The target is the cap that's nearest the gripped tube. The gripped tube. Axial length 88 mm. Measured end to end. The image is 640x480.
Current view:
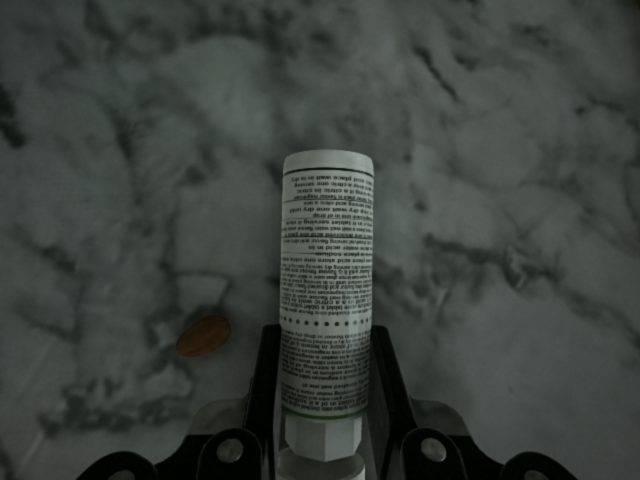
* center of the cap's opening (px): (317, 461)
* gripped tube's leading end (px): (323, 439)
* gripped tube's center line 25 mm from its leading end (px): (324, 359)
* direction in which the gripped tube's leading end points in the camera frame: [-0.02, 1.00, -0.03]
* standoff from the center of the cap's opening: 6.0 mm
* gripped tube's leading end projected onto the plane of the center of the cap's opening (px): (322, 460)
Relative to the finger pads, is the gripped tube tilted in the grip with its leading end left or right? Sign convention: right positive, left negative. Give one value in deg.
1
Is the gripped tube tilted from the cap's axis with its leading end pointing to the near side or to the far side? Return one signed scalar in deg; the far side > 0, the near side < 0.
7
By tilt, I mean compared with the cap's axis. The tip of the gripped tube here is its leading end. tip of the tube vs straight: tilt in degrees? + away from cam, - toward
+7°
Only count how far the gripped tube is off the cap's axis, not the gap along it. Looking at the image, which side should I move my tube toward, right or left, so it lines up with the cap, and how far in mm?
Left, 1.5 mm
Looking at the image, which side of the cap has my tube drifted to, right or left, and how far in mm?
Right, 1.5 mm
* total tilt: 7°
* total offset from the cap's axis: 1.6 mm
